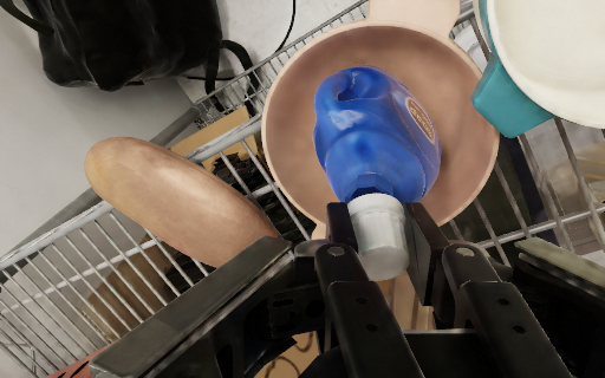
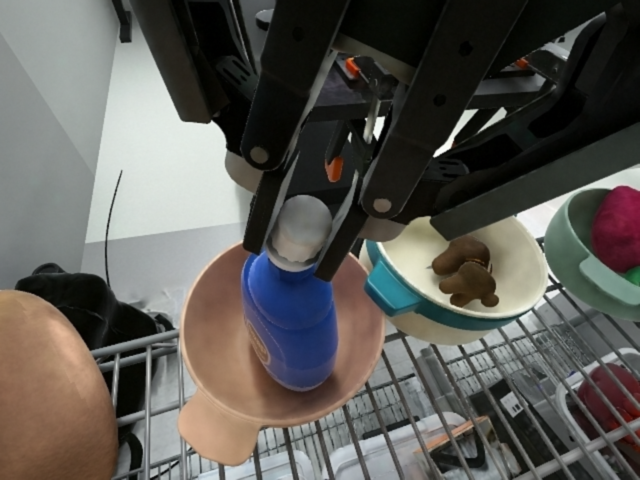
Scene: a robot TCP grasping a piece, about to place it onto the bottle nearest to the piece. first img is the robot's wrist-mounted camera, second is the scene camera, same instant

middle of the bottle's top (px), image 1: (368, 204)
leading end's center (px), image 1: (371, 215)
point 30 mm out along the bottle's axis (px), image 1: (360, 249)
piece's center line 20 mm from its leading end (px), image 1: (380, 257)
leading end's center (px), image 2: (293, 243)
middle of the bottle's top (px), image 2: (290, 252)
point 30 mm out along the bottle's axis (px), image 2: (289, 203)
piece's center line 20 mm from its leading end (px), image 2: (303, 224)
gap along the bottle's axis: 7.7 mm
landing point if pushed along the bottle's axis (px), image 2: (293, 254)
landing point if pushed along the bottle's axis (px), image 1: (373, 205)
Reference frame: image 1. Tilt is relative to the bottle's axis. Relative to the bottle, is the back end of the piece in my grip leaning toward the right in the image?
Yes
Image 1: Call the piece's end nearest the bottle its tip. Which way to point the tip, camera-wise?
Away from the camera.
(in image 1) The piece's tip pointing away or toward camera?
toward
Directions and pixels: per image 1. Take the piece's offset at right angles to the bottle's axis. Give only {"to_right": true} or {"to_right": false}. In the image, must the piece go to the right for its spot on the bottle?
{"to_right": false}
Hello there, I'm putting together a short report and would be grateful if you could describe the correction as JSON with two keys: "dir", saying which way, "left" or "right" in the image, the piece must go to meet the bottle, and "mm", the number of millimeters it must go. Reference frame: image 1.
{"dir": "left", "mm": 1.7}
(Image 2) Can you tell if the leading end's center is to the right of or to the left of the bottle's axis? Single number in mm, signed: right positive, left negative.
1.5
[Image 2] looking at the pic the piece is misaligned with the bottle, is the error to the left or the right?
to the right
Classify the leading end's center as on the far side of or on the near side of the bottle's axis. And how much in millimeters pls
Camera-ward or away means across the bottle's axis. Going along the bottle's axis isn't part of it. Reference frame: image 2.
near side, 0.8 mm
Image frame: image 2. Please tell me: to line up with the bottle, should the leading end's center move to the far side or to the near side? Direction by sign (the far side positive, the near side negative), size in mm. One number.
0.8
